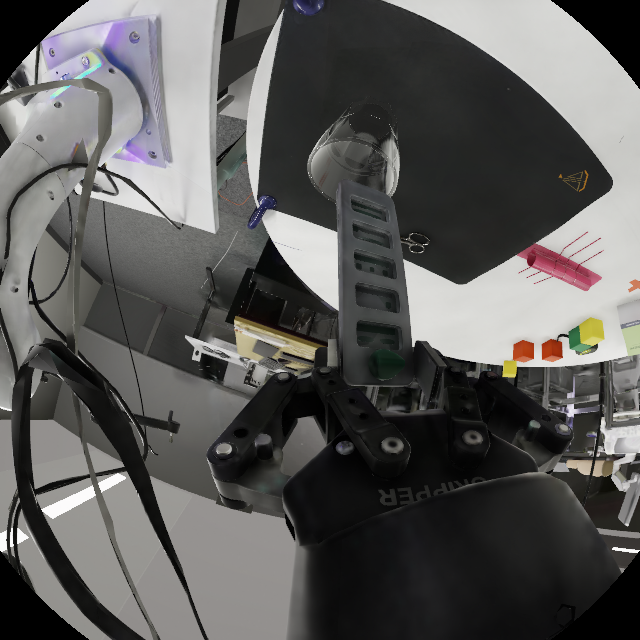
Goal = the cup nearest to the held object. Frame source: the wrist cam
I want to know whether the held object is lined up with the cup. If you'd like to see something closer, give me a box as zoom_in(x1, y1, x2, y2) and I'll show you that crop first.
zoom_in(200, 130, 530, 460)
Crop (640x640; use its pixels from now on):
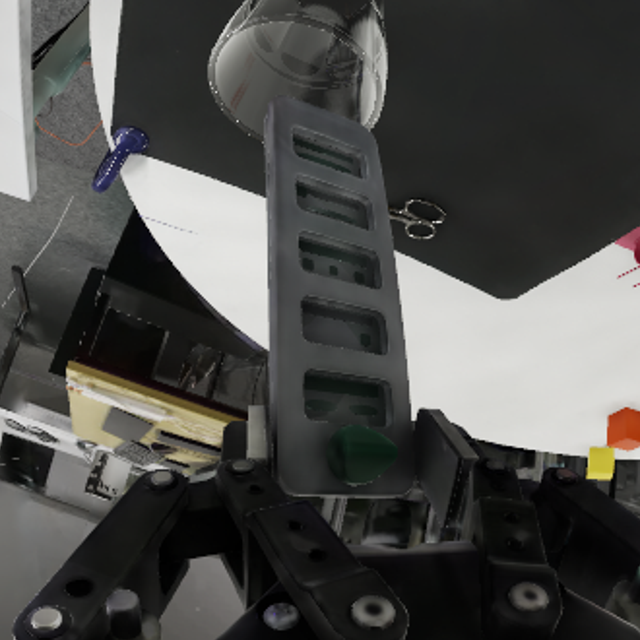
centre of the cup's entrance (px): x=292, y=90
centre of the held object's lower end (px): x=323, y=112
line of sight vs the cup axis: 40°
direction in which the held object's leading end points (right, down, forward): [0.01, -0.95, 0.31]
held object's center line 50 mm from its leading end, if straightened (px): x=301, y=200
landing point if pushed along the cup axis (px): x=328, y=91
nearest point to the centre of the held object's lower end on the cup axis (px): x=286, y=110
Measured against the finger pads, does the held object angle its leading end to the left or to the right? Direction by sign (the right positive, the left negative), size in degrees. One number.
-1
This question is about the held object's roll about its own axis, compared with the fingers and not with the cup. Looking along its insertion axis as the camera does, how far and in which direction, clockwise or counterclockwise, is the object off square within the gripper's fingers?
It's 24° clockwise off square in the fingers.
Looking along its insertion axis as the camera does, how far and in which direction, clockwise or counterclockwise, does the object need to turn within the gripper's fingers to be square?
It needs to turn 24° counterclockwise in the fingers.
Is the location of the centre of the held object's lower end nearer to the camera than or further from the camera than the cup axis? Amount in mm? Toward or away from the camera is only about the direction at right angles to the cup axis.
nearer, 5 mm
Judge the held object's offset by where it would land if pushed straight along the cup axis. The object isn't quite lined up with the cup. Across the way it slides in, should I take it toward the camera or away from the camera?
away
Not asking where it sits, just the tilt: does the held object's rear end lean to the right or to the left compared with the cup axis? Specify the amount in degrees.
right, 14°
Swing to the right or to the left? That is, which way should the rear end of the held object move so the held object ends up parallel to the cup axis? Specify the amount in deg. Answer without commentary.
left, 14°
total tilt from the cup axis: 14°
